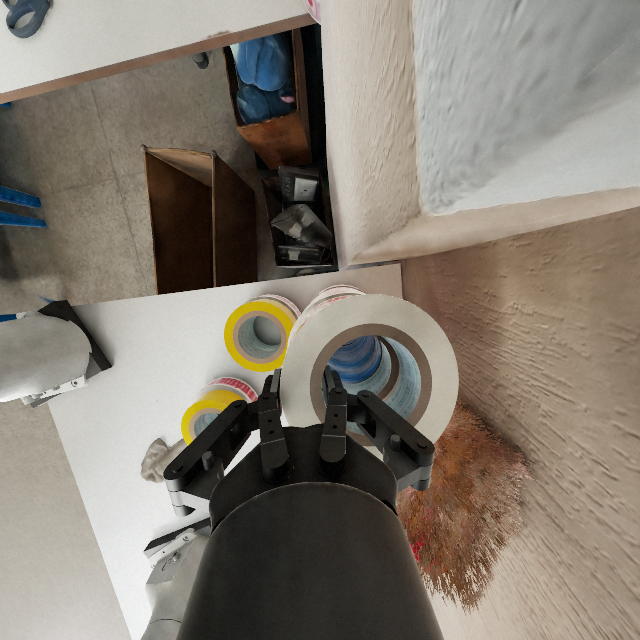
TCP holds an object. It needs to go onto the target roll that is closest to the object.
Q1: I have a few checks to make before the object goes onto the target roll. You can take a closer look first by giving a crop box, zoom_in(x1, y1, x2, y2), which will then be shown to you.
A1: zoom_in(240, 260, 480, 500)
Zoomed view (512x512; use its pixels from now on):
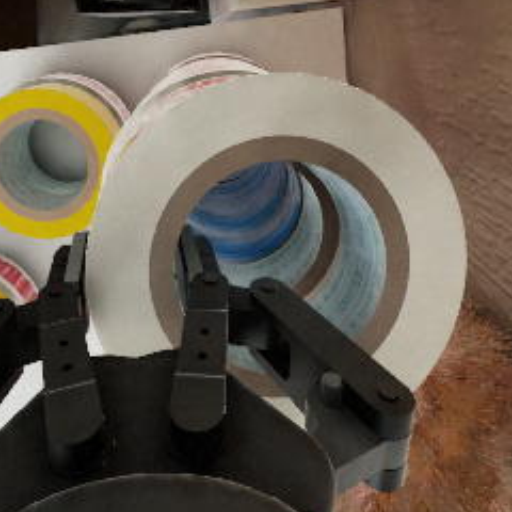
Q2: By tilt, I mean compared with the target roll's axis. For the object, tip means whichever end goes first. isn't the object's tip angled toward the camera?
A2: no
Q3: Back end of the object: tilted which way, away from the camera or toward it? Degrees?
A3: Toward the camera, 6°
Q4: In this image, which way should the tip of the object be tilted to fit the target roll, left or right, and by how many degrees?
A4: Right, 9 degrees
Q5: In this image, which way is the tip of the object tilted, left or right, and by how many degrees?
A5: Left, 9 degrees
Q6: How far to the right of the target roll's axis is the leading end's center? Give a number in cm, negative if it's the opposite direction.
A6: 0.6
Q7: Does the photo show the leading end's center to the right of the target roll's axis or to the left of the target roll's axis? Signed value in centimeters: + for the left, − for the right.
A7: -0.6
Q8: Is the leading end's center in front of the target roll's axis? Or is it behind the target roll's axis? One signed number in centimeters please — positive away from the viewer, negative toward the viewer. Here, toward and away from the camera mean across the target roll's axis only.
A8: -0.3
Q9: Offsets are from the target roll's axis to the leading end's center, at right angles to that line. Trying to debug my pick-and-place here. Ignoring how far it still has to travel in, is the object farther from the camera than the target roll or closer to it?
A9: Closer
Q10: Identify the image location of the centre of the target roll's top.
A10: (239, 228)
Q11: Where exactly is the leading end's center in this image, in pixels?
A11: (254, 238)
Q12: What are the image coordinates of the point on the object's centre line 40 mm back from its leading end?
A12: (281, 268)
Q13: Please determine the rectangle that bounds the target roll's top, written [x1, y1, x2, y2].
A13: [96, 83, 388, 359]
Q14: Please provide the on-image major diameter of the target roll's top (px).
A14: 292 px
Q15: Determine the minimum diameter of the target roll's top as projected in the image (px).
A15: 275 px
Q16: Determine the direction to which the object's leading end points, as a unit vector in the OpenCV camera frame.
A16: [-0.07, -0.05, 1.00]
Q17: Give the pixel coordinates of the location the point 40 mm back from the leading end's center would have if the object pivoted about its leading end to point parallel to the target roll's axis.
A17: (267, 282)
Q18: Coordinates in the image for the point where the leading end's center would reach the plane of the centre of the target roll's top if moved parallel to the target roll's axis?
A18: (249, 221)
